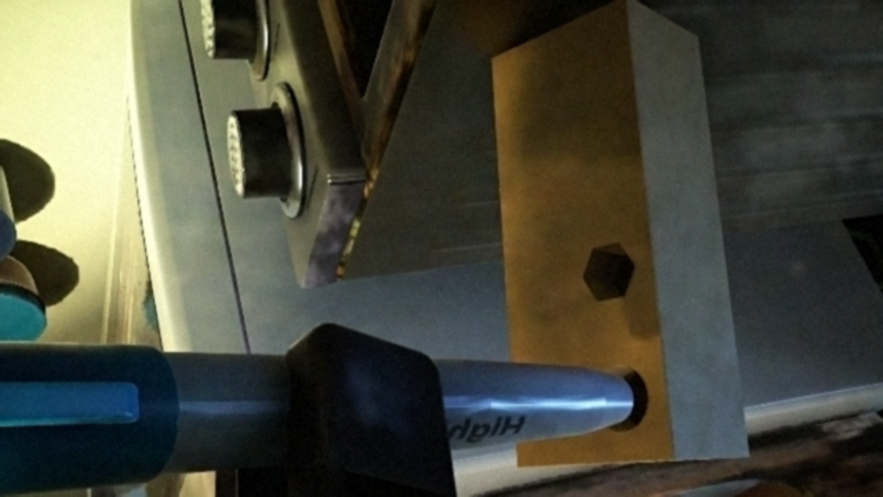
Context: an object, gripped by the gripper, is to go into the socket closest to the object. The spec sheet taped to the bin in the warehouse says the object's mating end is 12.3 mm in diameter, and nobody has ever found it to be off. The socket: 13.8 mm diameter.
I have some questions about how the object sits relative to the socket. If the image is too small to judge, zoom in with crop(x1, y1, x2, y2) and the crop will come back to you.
crop(390, 127, 760, 497)
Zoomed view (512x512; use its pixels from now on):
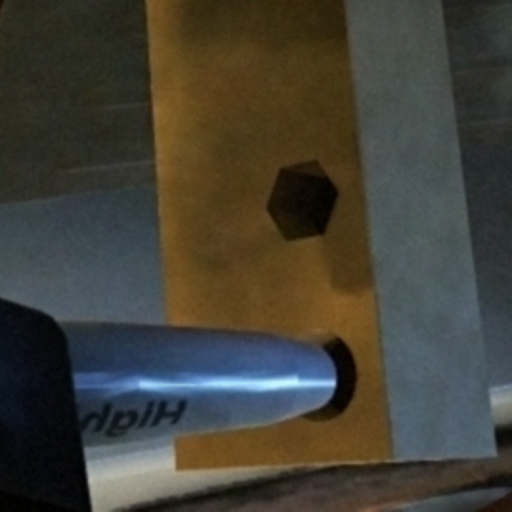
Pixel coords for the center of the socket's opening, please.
(317, 375)
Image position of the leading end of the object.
(308, 376)
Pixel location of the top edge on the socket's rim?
(317, 329)
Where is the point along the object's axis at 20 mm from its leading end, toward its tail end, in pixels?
(223, 379)
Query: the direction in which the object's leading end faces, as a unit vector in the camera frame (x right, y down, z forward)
[0.69, 0.10, 0.72]
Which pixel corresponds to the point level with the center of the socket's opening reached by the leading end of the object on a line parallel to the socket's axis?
(358, 378)
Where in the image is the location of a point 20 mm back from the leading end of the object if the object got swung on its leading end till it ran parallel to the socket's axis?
(219, 372)
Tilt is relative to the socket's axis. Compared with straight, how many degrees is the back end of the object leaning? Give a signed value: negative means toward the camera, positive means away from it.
-2°
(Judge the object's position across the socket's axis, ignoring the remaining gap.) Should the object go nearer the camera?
No
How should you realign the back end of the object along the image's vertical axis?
Tilt it up
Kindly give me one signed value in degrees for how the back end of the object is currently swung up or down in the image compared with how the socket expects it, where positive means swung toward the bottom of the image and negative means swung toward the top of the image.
+2°
